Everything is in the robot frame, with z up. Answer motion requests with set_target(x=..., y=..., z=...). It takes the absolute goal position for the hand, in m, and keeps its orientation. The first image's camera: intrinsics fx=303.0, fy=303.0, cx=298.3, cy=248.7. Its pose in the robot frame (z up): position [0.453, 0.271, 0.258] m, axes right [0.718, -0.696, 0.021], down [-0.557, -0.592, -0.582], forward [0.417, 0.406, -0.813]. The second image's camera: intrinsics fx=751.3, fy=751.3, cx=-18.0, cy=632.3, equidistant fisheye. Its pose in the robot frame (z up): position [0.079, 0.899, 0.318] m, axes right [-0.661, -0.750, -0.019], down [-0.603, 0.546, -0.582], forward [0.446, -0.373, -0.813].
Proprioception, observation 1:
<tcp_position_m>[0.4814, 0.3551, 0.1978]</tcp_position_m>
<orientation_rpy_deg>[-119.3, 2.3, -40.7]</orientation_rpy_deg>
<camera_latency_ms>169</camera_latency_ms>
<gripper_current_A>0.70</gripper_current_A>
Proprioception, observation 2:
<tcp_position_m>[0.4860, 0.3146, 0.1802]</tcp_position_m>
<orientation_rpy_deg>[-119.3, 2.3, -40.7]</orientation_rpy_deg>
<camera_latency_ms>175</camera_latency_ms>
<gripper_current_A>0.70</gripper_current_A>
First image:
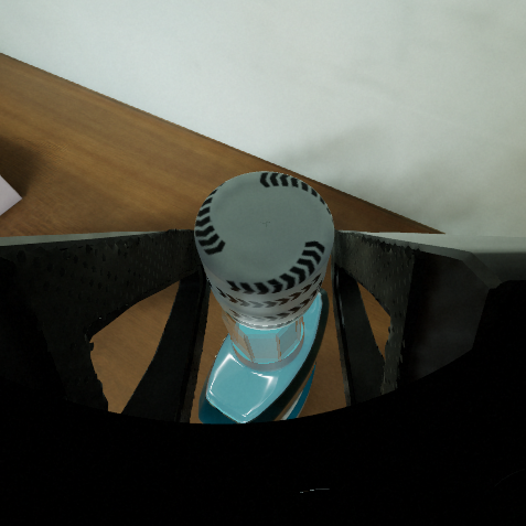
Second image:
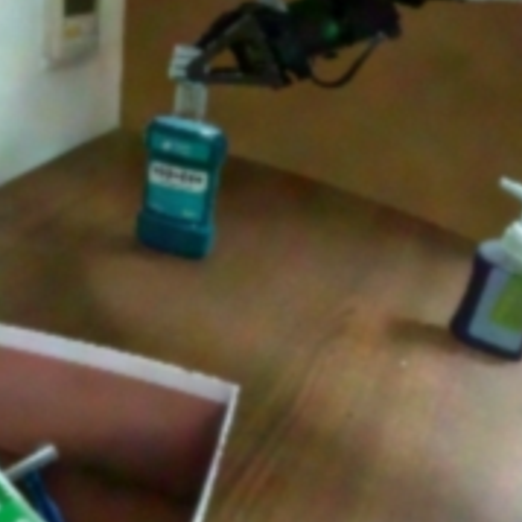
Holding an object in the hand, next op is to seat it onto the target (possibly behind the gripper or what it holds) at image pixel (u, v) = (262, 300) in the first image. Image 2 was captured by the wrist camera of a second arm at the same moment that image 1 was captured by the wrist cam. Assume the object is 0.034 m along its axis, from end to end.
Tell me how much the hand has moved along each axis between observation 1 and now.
[0.0046, -0.0405, -0.0176]
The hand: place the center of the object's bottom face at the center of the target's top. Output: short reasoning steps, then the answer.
Now at [0.4860, 0.3146, 0.1802]
Move by [-0.0049, -0.0030, -0.0036]
x: 0.4860 - 0.0049 = 0.4811
y: 0.3146 - 0.0030 = 0.3116
z: 0.1802 - 0.0036 = 0.1766
Answer: set_target(x=0.4811, y=0.3116, z=0.1766)
